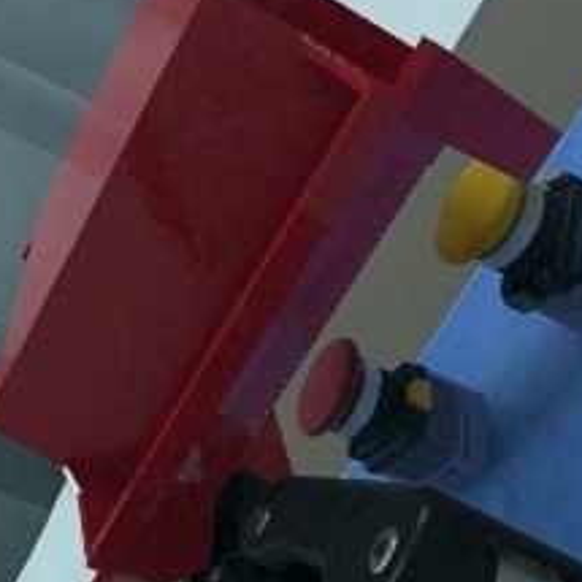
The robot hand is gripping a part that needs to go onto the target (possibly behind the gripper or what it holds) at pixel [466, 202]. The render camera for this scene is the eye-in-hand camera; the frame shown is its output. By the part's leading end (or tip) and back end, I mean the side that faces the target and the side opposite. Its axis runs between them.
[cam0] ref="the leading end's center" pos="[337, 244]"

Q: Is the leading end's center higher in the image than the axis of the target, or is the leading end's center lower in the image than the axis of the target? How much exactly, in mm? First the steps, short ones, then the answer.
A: Leading end at [337, 244], target at [466, 202]
Gap along the axis ≈ 37.6 mm
Pushed straight on, it lands at [444, 296]
Its miss has a component of 94.1 px down in the image
Scale that way ≈ 3.29 px/mm
Offset = 94.1 / 3.29 = 28.6 mm
Answer: lower, 28.6 mm
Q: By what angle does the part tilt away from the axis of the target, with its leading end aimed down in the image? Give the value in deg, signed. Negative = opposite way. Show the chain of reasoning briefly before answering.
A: Leading end at [337, 244]
50 mm back along its center line: [183, 165]
If it were straight, that would be at [181, 166]
The difference has a component of 2.9 px up in the image
At about 3.7 px/mm, that's 2.9 / 3.7 = 0.8 mm
Its back end leans asin(0.8 / 50) = 1° that way, so its leading end points down in the image
Answer: +1
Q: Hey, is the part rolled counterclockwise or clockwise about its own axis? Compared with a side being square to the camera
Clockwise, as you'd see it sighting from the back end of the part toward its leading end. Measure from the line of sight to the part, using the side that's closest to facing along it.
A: clockwise
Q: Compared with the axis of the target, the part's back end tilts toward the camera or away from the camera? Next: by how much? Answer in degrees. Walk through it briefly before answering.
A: If it were straight, the part would be seen about 72° from end-on
It's seen about 68° from end-on
Its back end leans 72 - 68 = 4° toward the camera, so its leading end points away from the camera
Answer: toward, 4°
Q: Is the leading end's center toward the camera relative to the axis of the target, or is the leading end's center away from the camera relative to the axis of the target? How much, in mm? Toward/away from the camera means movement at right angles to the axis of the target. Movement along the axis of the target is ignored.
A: toward, 18.5 mm
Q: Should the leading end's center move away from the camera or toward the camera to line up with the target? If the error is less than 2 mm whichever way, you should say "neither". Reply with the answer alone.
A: away
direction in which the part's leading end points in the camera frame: [0.86, 0.40, 0.33]
